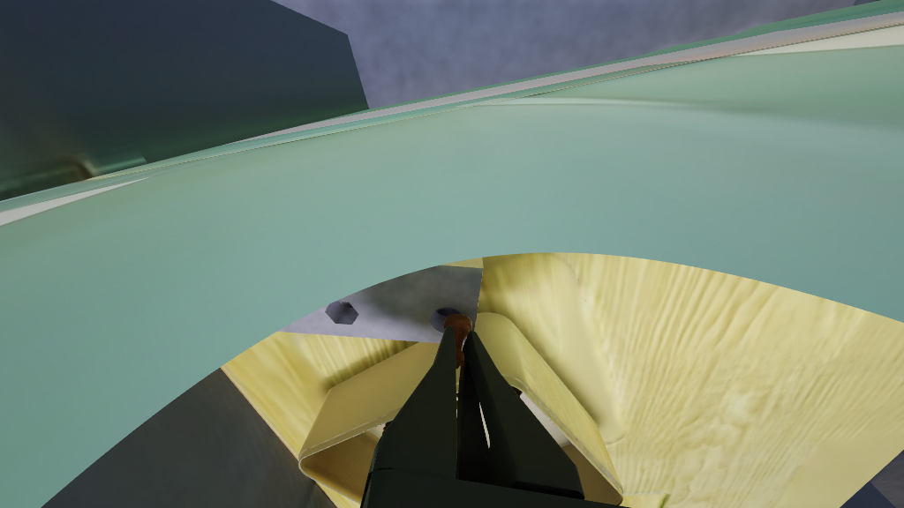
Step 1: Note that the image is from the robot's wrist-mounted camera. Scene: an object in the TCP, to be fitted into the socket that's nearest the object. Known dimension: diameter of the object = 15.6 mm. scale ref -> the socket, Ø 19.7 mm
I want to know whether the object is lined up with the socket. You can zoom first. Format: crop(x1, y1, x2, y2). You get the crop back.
crop(400, 250, 520, 370)
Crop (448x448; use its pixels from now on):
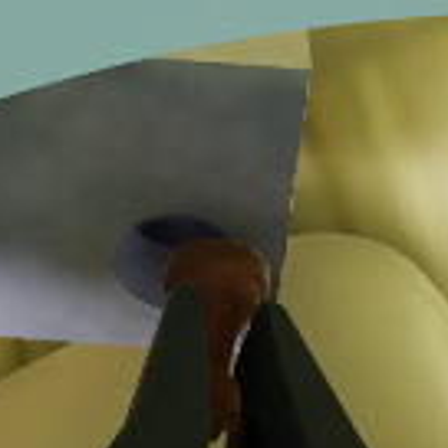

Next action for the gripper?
Tilt the object's rear end 3° right and 12° to the near side, pivoting on its leading end. Move the object 6.1 mm left and 4.0 mm to the far side. Then push it straight in.

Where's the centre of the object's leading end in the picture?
[217, 269]

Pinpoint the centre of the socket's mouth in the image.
[176, 264]

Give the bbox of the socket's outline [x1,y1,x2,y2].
[113, 215, 240, 310]

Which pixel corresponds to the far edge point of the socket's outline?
[175, 310]

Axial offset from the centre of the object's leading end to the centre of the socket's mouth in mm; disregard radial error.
5.0 mm

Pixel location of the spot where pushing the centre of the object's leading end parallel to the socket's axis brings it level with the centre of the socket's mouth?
[217, 246]
